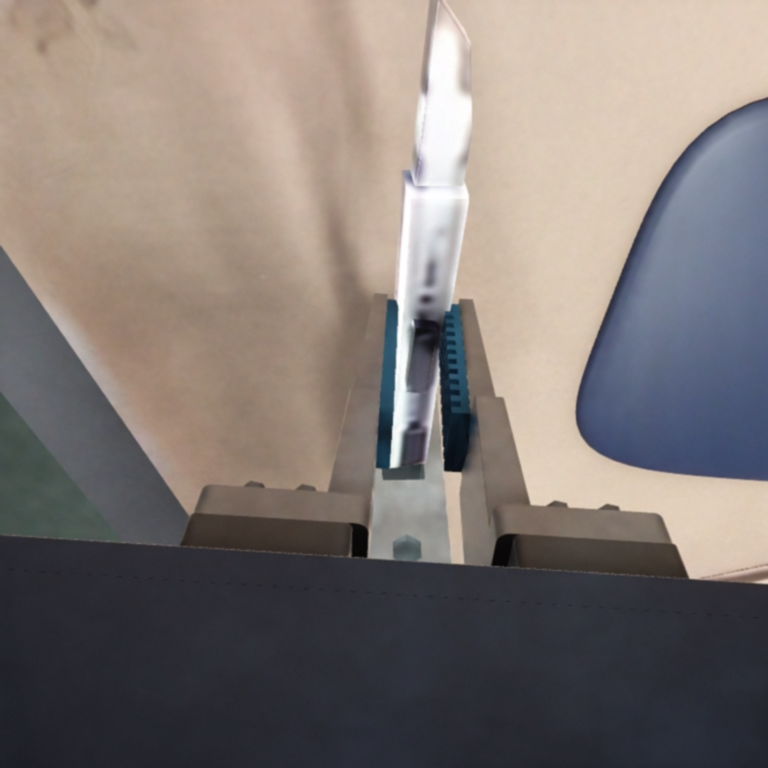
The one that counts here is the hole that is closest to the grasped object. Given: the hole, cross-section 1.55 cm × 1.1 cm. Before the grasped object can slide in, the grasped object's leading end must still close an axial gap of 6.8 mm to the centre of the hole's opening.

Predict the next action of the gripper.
Turn the grasped object 8.6° clockwise, as seen from its back end. Then push it straight in.

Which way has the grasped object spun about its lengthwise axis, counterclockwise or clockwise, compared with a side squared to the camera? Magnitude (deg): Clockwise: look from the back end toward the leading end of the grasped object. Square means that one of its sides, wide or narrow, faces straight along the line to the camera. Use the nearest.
Counterclockwise, 17.8°

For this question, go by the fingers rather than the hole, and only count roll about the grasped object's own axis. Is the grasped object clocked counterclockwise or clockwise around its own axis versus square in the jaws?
Counterclockwise

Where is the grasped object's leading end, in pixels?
(405, 456)

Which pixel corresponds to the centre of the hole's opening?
(402, 466)

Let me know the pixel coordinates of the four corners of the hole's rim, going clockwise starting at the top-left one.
(381, 453), (423, 452), (425, 479), (382, 480)

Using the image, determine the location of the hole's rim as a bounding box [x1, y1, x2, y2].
[381, 452, 425, 480]

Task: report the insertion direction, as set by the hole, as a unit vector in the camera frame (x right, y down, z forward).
[-0.02, 0.56, 0.83]

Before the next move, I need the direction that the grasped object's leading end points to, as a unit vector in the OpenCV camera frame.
[-0.03, 0.55, 0.83]

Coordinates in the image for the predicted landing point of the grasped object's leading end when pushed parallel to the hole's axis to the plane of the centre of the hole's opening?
(404, 465)
